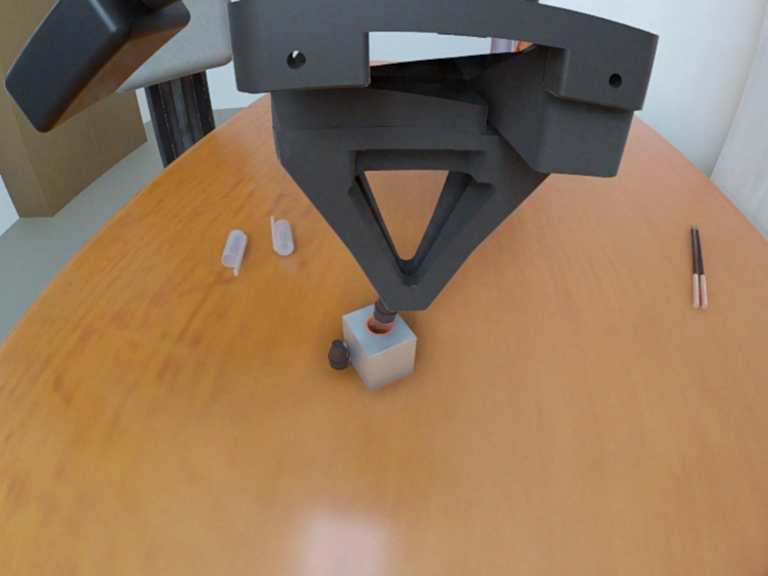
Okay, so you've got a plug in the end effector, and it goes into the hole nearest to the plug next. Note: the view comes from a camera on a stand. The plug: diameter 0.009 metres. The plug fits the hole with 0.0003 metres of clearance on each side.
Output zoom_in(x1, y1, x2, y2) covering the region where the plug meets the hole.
zoom_in(330, 270, 430, 370)
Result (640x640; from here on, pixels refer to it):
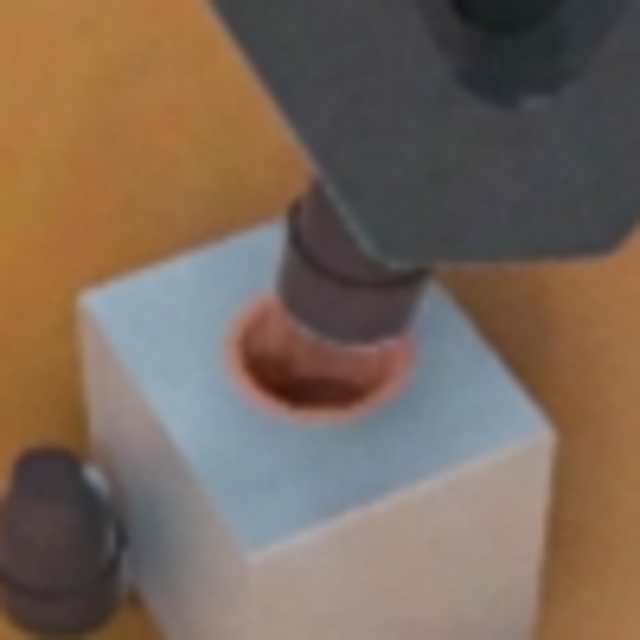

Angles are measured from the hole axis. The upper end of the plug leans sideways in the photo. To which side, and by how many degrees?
Right, 10°

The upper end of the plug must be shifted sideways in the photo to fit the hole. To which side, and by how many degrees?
Left, 10°

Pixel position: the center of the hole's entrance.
(319, 349)

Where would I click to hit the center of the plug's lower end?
(346, 301)

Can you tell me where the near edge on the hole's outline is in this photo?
(318, 411)

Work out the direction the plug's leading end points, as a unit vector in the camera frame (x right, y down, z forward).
[-0.17, 0.74, 0.65]

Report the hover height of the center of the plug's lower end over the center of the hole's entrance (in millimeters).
4.2 mm

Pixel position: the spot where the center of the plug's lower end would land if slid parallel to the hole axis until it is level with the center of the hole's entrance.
(346, 348)

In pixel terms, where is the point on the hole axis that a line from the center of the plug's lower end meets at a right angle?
(319, 302)
